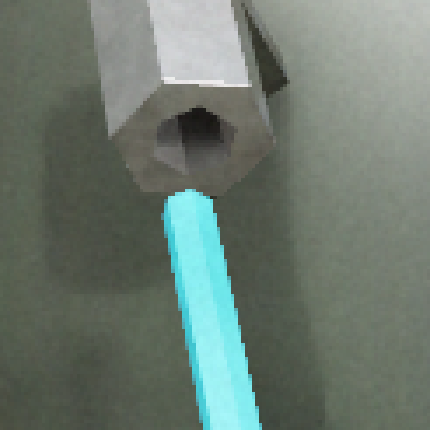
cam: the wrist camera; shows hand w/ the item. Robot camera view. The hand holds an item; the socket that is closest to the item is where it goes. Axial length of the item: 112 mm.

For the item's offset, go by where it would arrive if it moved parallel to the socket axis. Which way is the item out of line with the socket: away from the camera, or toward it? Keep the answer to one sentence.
It is out of line toward the camera.
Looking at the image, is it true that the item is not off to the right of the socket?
Yes
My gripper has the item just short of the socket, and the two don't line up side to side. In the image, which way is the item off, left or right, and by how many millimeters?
Left, 3 mm
